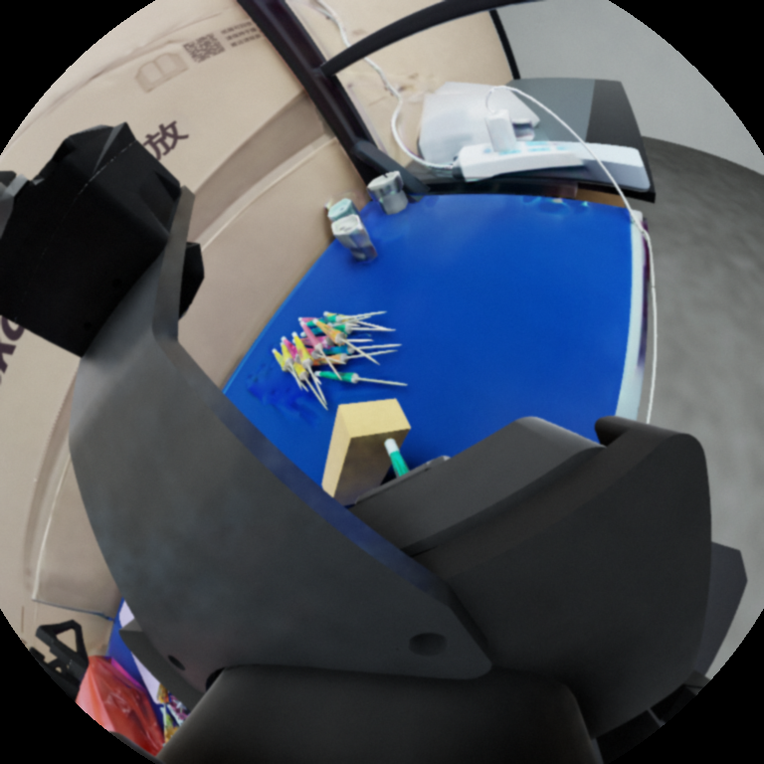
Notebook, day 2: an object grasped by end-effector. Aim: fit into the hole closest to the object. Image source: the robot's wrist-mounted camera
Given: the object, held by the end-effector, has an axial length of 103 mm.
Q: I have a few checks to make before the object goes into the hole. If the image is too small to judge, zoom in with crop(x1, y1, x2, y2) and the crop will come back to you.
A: crop(350, 410, 450, 510)
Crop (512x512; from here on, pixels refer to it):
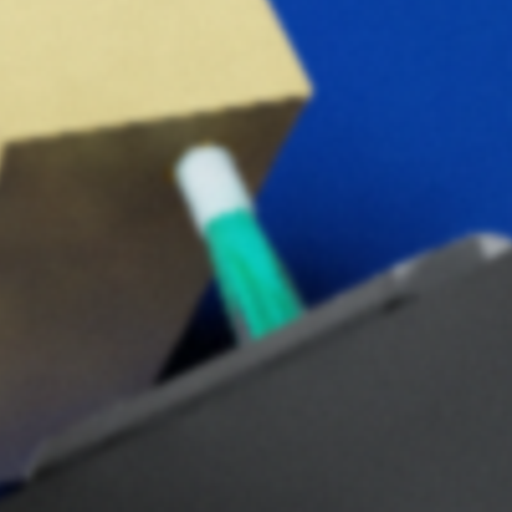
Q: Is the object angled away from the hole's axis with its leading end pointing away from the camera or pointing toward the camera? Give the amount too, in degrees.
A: away, 3°
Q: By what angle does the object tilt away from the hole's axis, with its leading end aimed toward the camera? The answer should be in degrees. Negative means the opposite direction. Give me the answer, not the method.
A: -3
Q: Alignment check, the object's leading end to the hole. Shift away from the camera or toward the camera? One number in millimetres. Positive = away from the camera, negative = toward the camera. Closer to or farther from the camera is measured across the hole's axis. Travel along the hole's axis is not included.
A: +4.9
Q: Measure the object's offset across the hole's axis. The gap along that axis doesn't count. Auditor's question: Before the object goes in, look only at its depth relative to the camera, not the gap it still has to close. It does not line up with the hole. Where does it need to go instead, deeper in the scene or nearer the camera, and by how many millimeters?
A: Deeper in the scene, 4.9 mm
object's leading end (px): x=198, y=156
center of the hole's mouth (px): x=199, y=164
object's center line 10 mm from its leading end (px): x=235, y=241
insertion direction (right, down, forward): [-0.35, -0.70, 0.62]
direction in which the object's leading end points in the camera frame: [-0.32, -0.67, 0.67]
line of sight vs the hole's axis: 62°
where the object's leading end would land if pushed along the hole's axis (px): x=192, y=141
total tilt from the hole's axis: 3°
